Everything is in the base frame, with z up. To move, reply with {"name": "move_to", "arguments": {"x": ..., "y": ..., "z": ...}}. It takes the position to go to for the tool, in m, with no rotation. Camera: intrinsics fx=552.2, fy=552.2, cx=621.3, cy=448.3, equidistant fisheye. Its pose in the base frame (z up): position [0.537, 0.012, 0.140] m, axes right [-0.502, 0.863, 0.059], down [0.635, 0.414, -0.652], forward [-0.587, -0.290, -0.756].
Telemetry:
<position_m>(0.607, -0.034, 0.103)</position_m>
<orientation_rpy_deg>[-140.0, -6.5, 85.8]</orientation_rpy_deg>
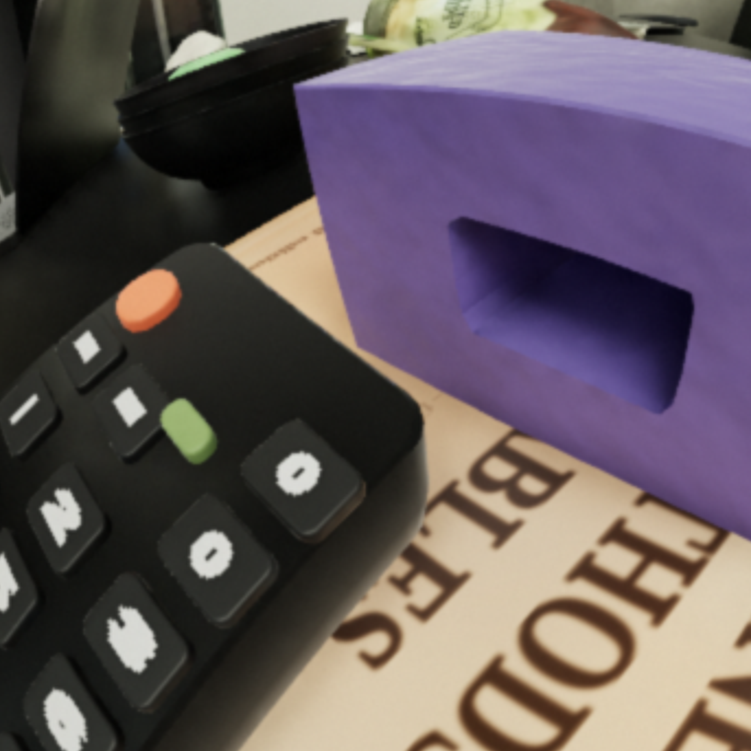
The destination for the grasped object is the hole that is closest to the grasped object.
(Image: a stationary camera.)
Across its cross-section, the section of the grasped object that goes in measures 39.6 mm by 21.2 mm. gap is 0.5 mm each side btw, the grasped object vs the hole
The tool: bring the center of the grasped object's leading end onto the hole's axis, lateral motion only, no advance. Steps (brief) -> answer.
Now at (0.607, -0.034, 0.103)
Move by (0.000, 0.007, -0.011)
x: 0.607 + 0.000 = 0.607
y: -0.034 + 0.007 = -0.027
z: 0.103 - 0.011 = 0.092
=> {"name": "move_to", "arguments": {"x": 0.607, "y": -0.027, "z": 0.092}}
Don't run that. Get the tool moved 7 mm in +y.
{"name": "move_to", "arguments": {"x": 0.607, "y": -0.027, "z": 0.103}}
